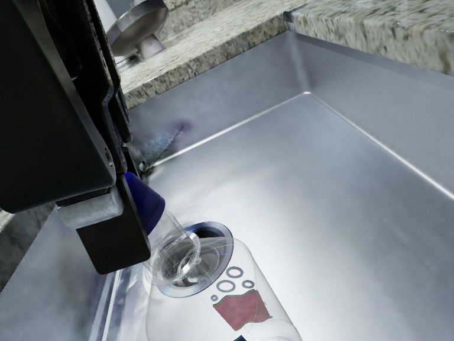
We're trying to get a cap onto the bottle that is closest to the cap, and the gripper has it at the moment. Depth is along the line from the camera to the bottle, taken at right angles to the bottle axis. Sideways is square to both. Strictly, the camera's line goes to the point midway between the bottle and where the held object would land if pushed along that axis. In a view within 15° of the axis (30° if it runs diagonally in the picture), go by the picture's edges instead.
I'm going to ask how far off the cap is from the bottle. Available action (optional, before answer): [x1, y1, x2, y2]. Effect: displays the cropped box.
[100, 170, 200, 270]
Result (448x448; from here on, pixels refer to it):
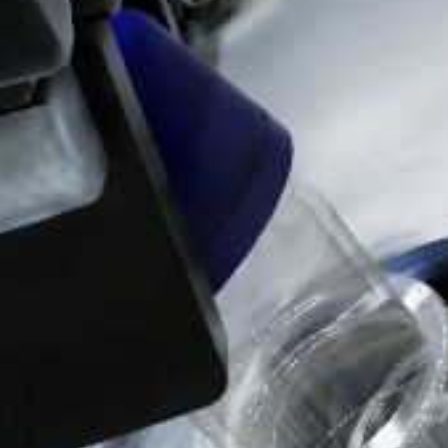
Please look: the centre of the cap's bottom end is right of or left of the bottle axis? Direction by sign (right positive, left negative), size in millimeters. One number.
-1.2
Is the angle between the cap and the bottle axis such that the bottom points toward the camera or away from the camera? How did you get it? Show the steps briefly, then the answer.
If it were straight, the cap would be seen about 60° from end-on
It's seen about 70° from end-on
Its rear end leans 70 - 60 = 10° away from the camera, so its bottom points toward the camera
=> toward
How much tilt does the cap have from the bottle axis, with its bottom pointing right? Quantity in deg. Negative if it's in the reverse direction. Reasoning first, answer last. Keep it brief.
Bottom at (186, 243)
10 mm back along its center line: (112, 186)
If it were straight, that would be at (130, 178)
The difference has a component of 19.9 px left
At about 10.55 px/mm, that's 19.9 / 10.55 = 1.9 mm
Its rear end leans asin(1.9 / 10) = 11° that way, so its bottom points right
=> 11
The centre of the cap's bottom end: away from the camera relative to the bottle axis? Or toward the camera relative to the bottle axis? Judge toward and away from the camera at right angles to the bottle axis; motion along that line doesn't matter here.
away
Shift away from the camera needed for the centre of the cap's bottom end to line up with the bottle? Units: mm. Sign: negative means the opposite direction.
-2.0
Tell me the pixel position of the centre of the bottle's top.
(225, 269)
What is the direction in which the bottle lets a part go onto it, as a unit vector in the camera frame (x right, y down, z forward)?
[0.41, 0.75, 0.52]
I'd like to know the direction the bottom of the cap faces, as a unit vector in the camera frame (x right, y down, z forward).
[0.62, 0.65, 0.43]
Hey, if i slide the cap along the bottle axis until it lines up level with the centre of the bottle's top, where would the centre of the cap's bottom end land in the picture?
(209, 270)
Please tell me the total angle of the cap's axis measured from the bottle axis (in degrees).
14°
